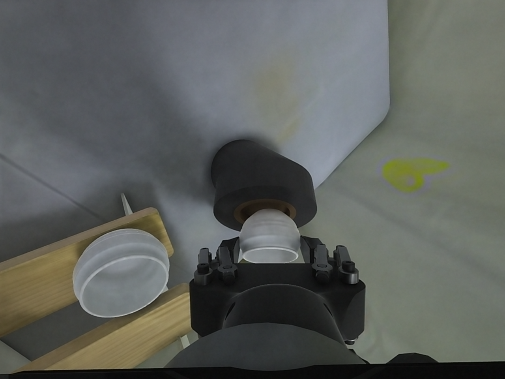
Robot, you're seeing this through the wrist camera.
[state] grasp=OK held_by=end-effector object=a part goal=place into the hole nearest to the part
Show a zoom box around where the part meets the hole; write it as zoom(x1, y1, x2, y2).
zoom(210, 160, 330, 280)
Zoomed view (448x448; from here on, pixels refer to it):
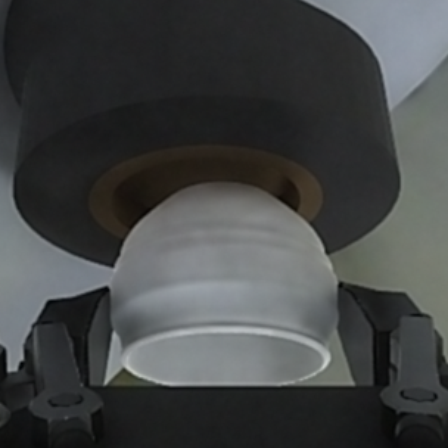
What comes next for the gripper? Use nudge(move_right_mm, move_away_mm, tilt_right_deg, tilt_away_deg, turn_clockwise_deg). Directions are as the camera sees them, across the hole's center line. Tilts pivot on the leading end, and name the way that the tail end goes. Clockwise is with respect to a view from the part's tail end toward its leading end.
nudge(-4.4, 7.0, 1, -1, 0)
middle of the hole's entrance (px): (205, 205)
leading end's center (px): (220, 206)
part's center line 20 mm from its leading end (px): (222, 272)
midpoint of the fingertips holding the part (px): (221, 292)
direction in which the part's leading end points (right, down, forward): [0.02, -0.84, 0.54]
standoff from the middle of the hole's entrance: 4 mm
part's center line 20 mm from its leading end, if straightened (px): (223, 271)
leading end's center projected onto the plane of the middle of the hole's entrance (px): (219, 193)
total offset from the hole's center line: 8 mm
